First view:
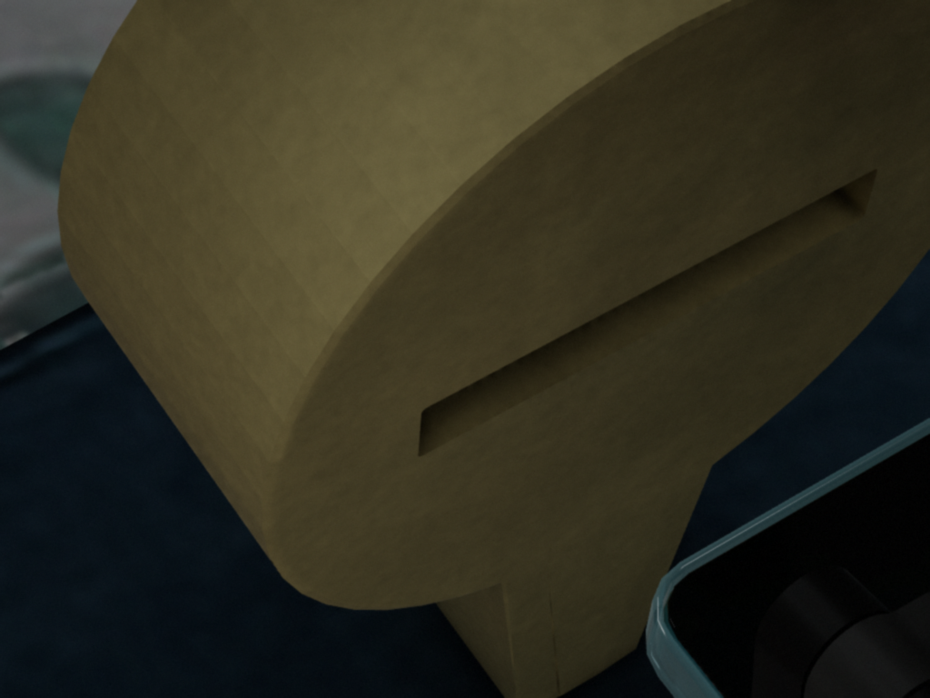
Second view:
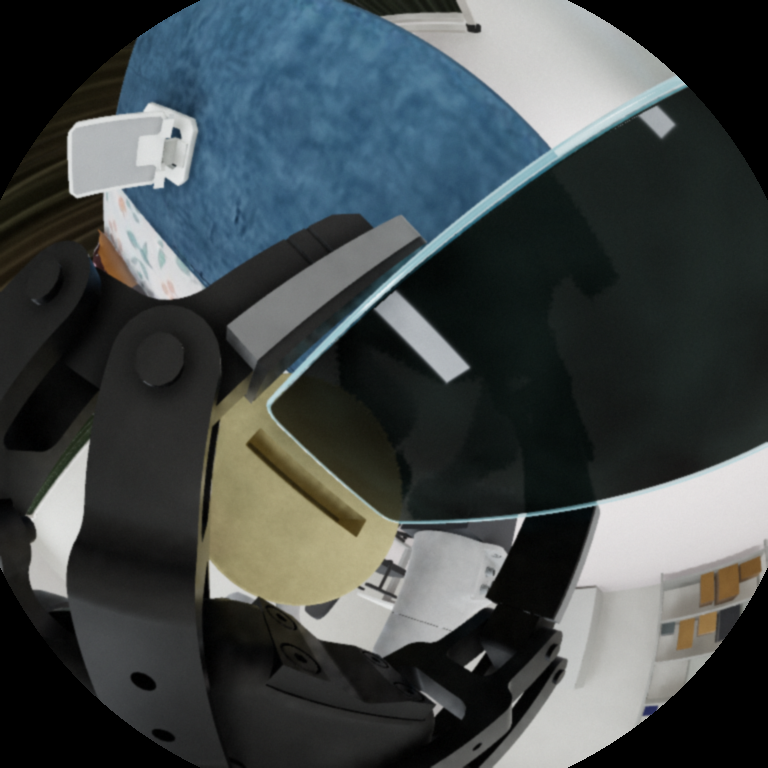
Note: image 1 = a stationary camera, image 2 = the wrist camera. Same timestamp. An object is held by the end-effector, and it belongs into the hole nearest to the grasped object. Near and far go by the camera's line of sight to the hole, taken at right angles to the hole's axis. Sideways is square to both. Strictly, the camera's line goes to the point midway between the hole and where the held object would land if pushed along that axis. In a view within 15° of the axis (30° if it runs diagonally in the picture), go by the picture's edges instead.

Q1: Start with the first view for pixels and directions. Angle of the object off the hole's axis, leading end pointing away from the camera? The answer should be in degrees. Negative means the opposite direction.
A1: 1
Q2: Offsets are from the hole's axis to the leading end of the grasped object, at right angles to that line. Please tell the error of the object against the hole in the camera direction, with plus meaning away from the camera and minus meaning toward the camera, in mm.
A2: +6.6 mm
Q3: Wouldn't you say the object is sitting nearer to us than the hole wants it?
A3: No
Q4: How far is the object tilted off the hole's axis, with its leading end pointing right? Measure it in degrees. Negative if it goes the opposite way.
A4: -1
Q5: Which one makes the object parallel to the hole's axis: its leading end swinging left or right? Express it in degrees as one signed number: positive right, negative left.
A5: 1
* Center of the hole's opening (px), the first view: [652, 309]
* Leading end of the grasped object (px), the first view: [844, 480]
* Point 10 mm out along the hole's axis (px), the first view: [694, 360]
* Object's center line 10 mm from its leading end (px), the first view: [890, 533]
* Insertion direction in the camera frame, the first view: [-0.55, -0.71, 0.43]
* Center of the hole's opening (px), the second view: [309, 487]
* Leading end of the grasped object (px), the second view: [334, 464]
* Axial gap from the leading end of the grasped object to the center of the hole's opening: 35.4 mm
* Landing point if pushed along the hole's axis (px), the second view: [302, 472]
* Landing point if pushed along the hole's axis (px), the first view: [693, 300]
